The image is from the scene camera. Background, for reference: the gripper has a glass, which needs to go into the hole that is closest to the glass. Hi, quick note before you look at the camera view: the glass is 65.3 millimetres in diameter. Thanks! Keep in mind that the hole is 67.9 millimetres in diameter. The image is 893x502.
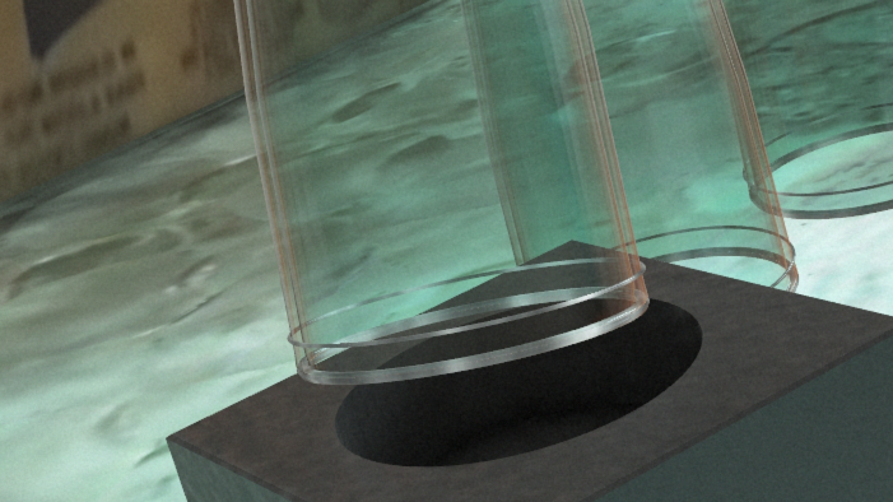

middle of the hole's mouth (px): [516, 375]
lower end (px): [473, 338]
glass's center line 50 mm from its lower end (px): [418, 65]
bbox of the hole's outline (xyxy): [334, 295, 702, 466]
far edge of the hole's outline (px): [497, 313]
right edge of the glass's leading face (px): [649, 303]
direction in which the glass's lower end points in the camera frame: [0.20, 0.97, 0.13]
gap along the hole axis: 7 mm
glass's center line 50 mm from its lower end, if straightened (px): [398, 77]
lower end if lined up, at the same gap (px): [506, 338]
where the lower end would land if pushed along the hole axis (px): [484, 376]
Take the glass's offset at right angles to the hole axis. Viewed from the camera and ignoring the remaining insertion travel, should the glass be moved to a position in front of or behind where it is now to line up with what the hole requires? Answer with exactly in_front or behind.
in_front
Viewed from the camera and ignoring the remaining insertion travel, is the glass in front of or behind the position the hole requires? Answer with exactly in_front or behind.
behind
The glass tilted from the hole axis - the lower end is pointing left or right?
left
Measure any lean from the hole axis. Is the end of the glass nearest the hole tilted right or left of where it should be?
left
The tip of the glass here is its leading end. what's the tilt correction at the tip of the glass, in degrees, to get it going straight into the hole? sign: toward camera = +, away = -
-12°
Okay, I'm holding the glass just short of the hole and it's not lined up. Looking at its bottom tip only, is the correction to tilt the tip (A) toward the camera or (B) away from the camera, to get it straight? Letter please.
B
